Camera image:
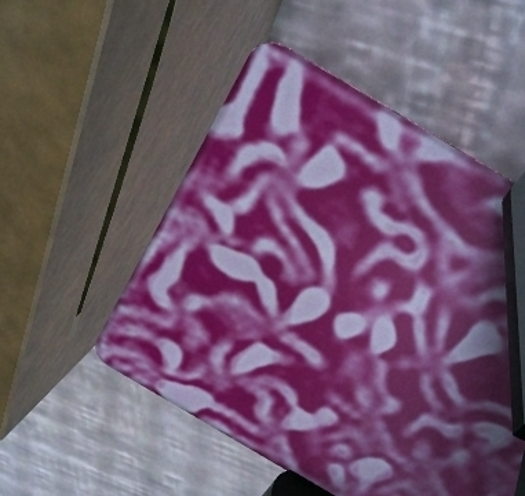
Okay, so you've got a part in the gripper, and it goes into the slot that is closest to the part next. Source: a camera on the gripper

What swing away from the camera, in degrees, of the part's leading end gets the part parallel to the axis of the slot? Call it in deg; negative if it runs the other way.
+12
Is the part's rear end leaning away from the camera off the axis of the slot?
Yes
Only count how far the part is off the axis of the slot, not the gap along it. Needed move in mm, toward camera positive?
-6.7 mm
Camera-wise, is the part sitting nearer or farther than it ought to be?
nearer
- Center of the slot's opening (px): [126, 157]
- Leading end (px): [164, 212]
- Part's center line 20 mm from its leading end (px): [305, 295]
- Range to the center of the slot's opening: 13.8 cm
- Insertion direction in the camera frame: [-0.86, -0.49, 0.13]
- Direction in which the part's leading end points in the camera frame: [-0.86, -0.51, -0.07]
